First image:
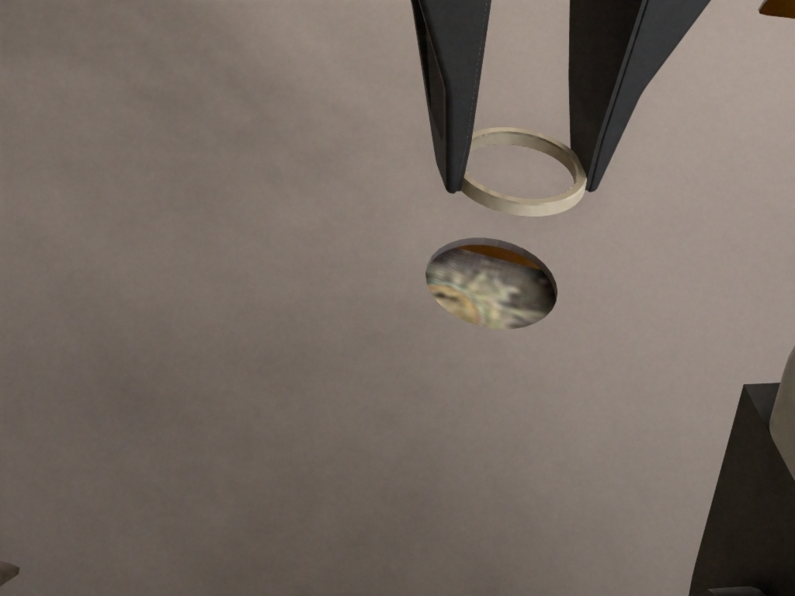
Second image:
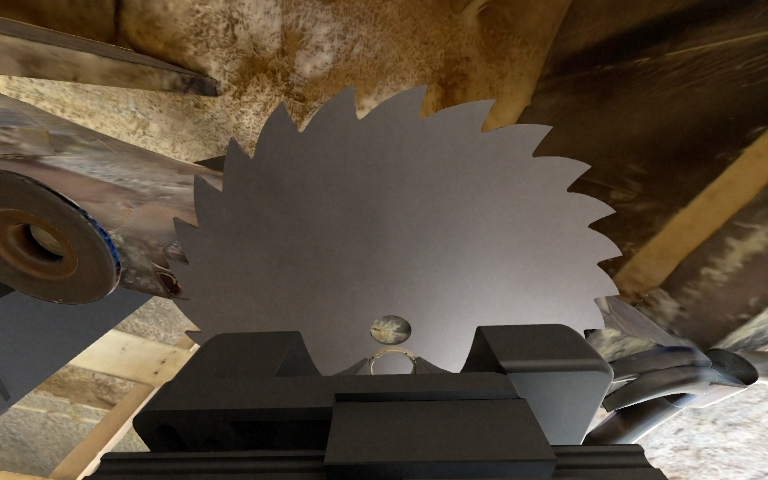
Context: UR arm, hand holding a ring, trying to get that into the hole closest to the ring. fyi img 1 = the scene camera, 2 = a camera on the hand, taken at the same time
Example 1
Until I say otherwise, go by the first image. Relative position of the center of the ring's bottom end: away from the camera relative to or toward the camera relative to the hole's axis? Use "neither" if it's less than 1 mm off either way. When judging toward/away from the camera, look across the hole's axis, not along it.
Away

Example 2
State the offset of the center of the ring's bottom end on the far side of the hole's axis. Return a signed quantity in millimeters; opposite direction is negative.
3
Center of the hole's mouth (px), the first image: (491, 282)
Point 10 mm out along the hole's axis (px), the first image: (499, 250)
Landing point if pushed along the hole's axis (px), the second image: (391, 328)
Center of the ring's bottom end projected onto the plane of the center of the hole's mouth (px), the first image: (492, 274)
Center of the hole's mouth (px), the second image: (390, 331)
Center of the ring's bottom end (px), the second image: (392, 365)
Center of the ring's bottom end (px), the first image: (517, 177)
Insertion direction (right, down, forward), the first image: [-0.16, 0.73, 0.67]

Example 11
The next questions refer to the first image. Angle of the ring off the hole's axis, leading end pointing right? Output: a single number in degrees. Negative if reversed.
2

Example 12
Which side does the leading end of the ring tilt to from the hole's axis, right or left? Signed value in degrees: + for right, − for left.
2

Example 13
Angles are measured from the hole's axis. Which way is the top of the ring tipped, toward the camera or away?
away
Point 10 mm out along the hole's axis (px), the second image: (390, 342)
